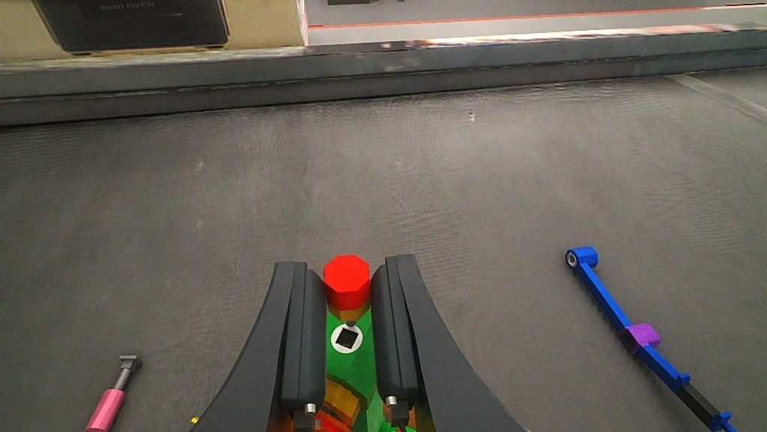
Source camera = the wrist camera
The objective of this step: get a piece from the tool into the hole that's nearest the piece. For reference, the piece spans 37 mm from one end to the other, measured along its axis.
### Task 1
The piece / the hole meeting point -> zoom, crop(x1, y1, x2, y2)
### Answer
crop(310, 270, 410, 370)
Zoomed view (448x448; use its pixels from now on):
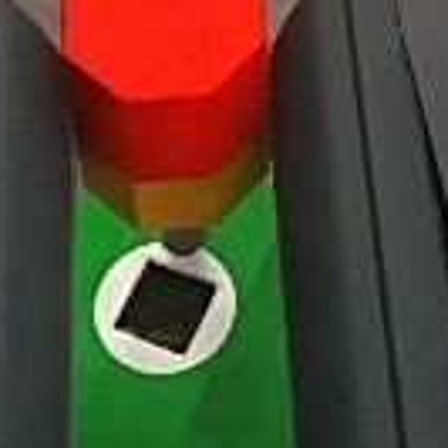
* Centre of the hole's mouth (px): (165, 305)
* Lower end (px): (184, 240)
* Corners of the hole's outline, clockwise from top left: (150, 262), (213, 287), (181, 350), (116, 324)
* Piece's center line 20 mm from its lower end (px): (174, 127)
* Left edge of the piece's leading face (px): (159, 244)
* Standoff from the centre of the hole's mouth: 1 mm
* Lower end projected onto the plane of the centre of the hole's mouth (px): (184, 246)
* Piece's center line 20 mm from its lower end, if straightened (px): (170, 123)
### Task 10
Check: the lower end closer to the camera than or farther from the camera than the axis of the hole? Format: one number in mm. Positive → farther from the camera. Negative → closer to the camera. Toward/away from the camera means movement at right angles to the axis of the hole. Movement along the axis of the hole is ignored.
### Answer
6
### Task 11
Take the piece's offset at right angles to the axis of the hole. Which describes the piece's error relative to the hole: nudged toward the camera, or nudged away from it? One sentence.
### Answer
It's nudged away from the camera.
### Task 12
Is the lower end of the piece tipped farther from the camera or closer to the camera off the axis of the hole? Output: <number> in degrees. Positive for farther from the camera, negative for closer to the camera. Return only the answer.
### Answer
1.4
